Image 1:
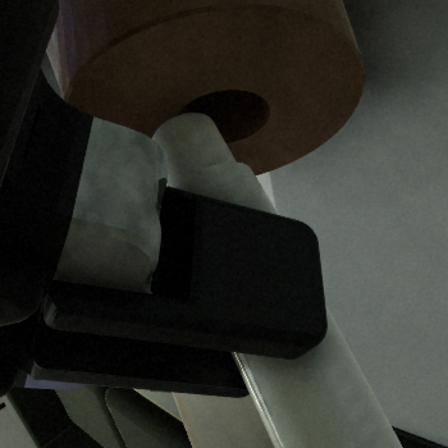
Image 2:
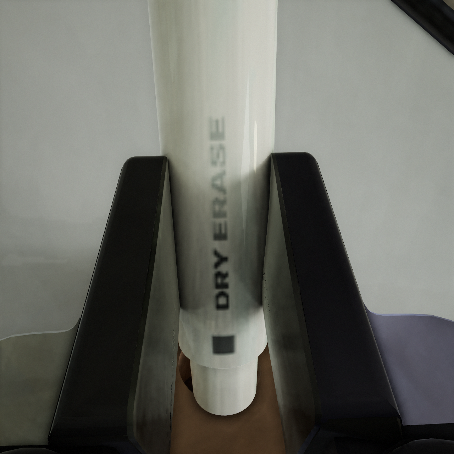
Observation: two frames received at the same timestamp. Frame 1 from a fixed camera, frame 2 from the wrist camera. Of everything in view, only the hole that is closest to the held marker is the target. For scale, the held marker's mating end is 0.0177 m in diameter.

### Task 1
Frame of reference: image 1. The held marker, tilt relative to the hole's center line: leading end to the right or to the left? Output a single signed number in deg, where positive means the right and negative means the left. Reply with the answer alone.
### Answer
-14

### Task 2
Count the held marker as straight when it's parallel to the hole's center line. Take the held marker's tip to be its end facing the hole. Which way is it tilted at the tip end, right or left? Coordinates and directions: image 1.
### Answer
left

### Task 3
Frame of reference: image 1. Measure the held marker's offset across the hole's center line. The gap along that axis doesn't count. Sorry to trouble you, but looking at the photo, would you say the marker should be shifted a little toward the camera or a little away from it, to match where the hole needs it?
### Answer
away

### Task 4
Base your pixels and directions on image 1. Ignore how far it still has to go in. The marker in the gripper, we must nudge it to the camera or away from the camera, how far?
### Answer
Away from the camera, 4.3 mm.

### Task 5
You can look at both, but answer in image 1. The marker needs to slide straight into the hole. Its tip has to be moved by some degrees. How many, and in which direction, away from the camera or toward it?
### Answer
2 degrees, toward the camera.

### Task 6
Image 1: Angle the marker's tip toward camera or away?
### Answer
toward

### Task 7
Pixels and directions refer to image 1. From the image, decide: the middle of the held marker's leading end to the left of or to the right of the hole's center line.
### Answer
left

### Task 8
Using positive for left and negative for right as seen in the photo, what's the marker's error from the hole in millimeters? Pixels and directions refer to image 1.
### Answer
+8.8 mm
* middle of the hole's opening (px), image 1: (223, 119)
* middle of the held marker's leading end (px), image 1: (181, 133)
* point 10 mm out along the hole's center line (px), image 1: (232, 161)
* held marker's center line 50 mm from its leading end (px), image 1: (297, 364)
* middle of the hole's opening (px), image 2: (220, 363)
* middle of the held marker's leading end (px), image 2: (224, 391)
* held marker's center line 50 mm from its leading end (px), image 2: (217, 150)
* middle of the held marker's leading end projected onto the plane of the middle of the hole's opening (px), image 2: (222, 402)
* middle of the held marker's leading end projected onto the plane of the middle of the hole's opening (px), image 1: (178, 114)

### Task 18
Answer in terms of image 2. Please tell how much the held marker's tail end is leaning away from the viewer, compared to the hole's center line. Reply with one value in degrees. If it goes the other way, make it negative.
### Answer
+9

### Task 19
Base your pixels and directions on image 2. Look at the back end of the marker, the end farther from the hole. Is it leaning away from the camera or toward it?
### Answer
Away
